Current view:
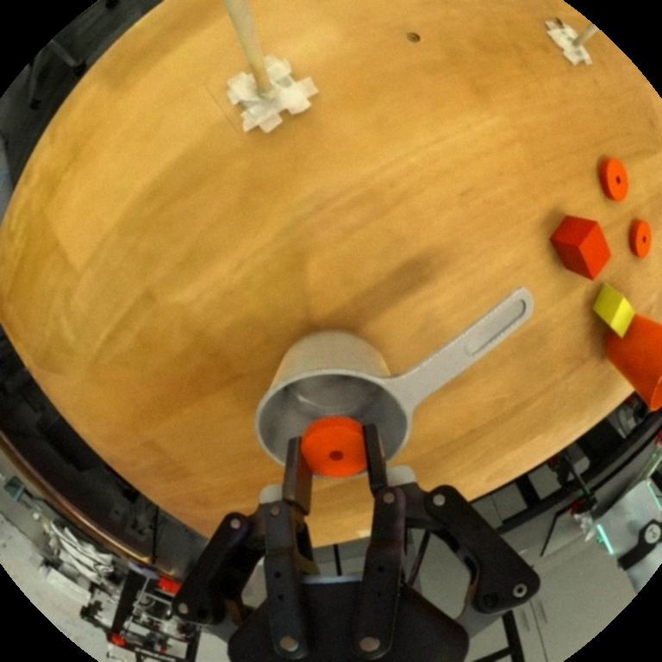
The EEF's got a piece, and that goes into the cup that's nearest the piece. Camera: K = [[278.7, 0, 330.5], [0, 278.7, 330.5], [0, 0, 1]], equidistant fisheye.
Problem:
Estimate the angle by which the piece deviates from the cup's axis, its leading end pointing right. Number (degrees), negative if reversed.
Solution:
2

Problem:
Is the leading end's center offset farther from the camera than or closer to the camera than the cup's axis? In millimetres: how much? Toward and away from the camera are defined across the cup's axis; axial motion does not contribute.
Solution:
Farther, 1.1 mm

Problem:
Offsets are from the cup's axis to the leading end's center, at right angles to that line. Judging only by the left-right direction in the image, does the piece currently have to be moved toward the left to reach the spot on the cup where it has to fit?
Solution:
Yes

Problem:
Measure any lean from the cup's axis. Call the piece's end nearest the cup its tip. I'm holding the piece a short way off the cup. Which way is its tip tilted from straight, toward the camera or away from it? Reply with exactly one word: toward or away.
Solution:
away

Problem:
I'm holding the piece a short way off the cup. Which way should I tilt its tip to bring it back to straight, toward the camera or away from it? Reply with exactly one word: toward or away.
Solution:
toward

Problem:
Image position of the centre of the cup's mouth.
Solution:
(333, 435)

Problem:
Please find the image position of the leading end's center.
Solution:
(336, 442)

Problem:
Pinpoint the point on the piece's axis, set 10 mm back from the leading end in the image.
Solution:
(335, 455)

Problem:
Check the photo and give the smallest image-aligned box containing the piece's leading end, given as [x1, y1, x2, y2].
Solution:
[301, 415, 370, 465]

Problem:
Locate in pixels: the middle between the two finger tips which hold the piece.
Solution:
(336, 441)

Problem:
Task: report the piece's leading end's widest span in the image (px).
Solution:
69 px

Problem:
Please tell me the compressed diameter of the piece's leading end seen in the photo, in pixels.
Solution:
50 px

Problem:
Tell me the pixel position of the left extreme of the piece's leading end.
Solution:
(301, 441)

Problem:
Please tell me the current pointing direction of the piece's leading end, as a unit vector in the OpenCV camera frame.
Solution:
[0.04, -0.33, 0.94]

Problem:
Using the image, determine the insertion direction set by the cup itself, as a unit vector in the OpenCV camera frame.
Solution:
[0.01, -0.42, 0.91]

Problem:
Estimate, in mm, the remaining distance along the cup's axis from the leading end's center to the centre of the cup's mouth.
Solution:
4.2 mm

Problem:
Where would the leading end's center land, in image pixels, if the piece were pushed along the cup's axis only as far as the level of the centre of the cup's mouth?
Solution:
(336, 436)

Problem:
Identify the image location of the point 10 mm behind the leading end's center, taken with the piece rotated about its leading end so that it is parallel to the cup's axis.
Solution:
(336, 456)
